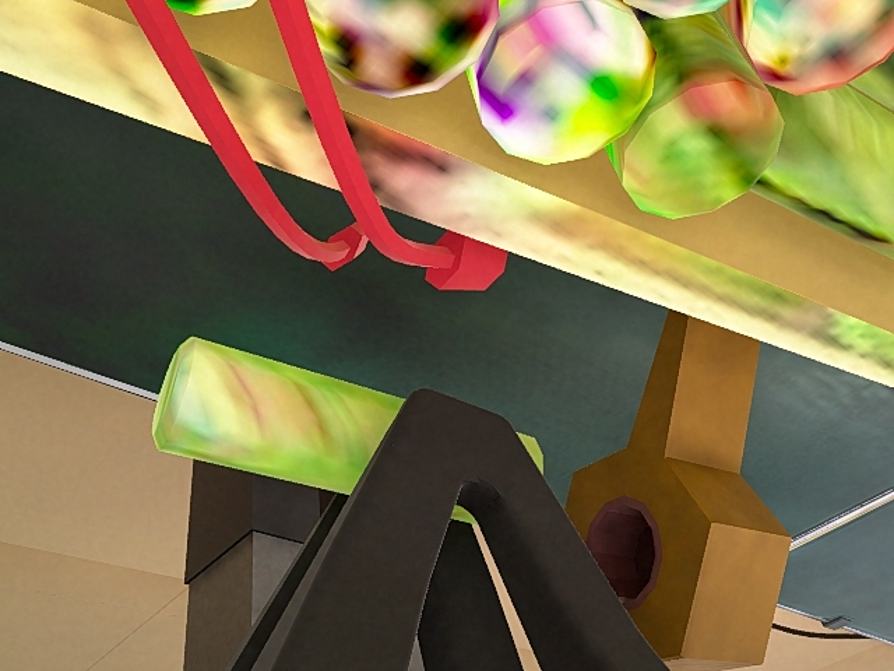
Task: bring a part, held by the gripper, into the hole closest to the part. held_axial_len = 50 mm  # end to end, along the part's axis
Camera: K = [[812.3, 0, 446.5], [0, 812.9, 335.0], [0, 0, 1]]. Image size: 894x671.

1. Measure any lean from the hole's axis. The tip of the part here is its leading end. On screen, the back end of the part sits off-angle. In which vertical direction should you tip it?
Down
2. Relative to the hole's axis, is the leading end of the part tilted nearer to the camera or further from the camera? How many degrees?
nearer, 2 degrees
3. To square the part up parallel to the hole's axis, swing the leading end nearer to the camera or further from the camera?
further
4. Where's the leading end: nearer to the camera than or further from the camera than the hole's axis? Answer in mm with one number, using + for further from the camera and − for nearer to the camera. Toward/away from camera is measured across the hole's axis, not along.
-5.9
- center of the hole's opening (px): (620, 553)
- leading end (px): (520, 483)
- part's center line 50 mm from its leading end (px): (167, 389)
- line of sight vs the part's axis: 58 degrees
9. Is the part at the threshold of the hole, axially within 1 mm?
no
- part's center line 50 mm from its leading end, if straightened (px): (163, 413)
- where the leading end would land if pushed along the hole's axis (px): (652, 508)
